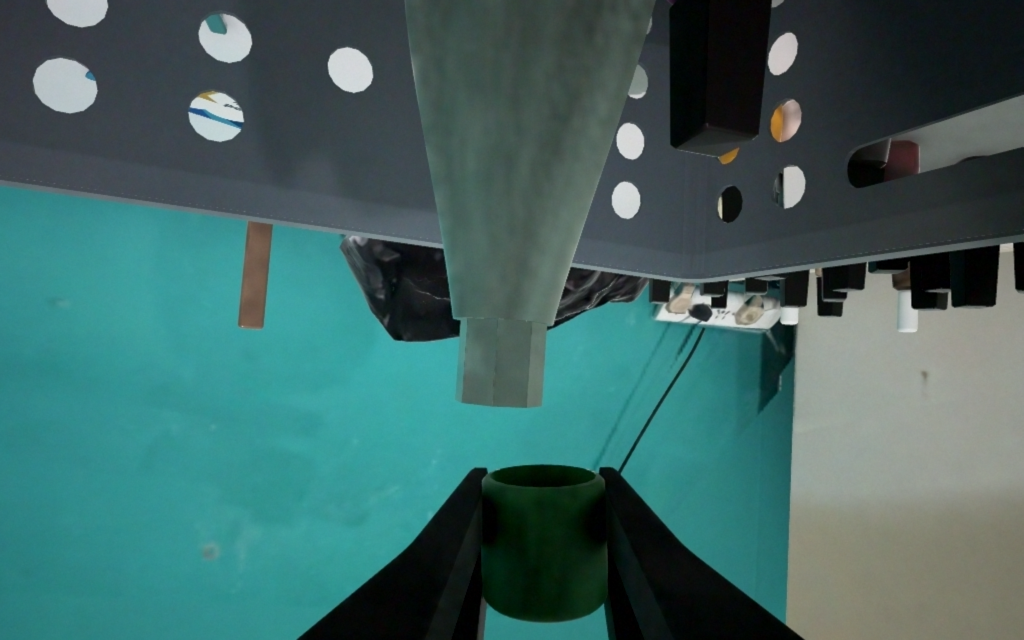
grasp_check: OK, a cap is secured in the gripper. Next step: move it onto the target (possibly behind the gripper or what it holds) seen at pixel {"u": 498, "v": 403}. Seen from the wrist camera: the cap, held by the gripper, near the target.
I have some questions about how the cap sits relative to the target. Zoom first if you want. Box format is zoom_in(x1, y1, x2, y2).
zoom_in(330, 240, 730, 640)
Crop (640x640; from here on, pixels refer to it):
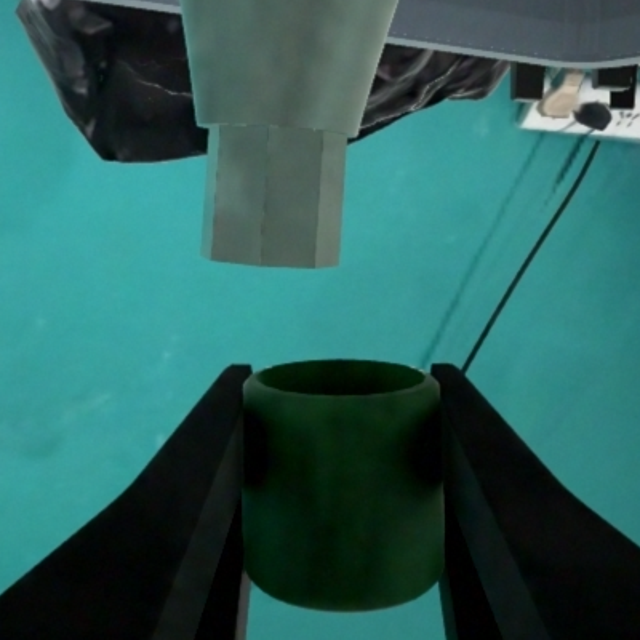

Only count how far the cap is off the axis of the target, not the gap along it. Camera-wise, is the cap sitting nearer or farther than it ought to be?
nearer

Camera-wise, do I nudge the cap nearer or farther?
farther

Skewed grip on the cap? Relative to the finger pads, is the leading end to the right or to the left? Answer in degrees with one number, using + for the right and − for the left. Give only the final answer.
0

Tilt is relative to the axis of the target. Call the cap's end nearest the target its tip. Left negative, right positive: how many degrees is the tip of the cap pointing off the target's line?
-4°

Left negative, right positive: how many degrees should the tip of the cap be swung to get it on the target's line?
4°

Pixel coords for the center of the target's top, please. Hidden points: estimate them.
(269, 260)

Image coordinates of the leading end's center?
(340, 375)

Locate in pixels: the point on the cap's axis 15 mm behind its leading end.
(342, 508)

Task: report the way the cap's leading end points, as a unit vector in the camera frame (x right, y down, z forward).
[-0.01, -1.00, 0.06]

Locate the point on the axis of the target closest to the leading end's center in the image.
(263, 351)

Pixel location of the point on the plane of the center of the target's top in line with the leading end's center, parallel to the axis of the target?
(346, 274)
